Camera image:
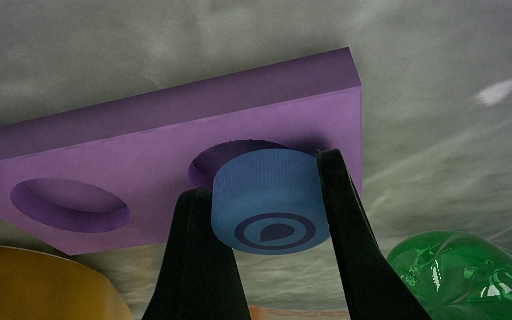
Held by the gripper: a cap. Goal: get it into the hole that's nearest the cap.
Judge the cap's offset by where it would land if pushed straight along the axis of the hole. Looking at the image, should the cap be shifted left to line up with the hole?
Yes
